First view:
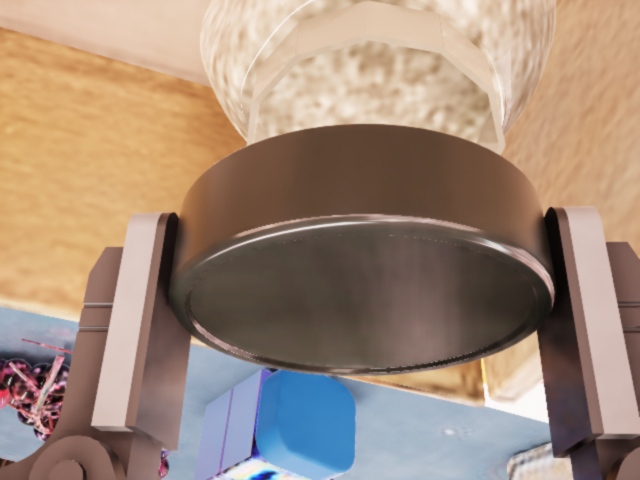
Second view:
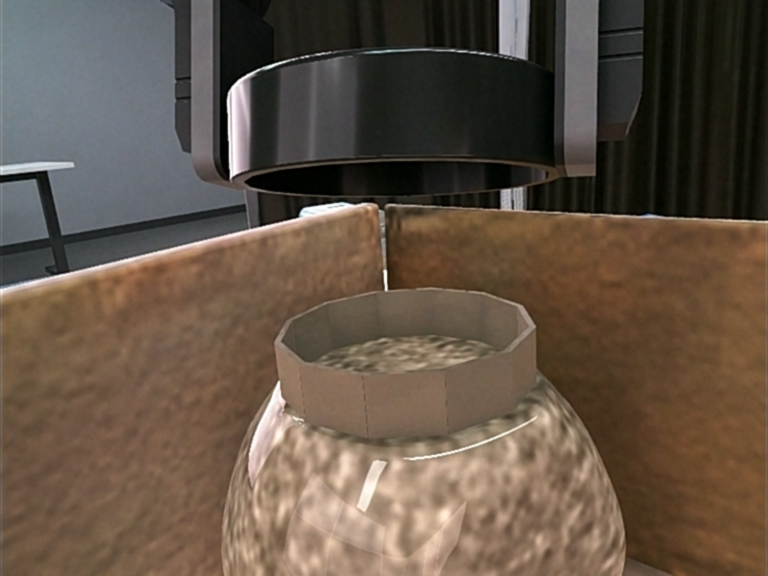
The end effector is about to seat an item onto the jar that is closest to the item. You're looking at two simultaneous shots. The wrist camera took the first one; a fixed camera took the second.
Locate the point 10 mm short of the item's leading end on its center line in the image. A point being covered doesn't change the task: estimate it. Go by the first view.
[359, 284]

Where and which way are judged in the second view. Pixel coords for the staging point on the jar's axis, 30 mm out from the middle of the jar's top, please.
[394, 191]

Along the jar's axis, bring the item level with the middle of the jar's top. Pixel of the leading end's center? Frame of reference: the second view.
[406, 334]

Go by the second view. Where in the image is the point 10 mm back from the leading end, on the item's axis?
[395, 132]

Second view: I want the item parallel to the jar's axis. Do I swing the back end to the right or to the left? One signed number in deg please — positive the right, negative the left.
-3

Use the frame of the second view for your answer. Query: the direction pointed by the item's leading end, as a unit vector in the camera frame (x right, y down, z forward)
[0.02, 1.00, 0.06]

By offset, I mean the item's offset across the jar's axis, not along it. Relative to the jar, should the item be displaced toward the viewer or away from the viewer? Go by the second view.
Away from the viewer

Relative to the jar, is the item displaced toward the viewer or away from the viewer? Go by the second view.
Toward the viewer

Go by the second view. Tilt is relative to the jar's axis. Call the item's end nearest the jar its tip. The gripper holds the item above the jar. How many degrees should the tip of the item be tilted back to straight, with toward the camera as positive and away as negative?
-13°

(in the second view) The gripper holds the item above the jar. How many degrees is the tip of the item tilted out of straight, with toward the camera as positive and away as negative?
+13°

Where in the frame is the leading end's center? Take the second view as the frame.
[396, 182]

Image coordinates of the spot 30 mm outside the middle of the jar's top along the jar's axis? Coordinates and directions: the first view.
[373, 250]

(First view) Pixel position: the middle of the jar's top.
[372, 151]

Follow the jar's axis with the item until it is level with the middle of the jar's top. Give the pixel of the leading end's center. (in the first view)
[359, 126]

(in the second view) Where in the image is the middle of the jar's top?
[403, 322]

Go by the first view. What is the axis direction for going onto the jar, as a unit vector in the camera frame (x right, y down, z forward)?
[0.05, -0.74, 0.67]

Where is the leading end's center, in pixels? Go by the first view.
[358, 236]
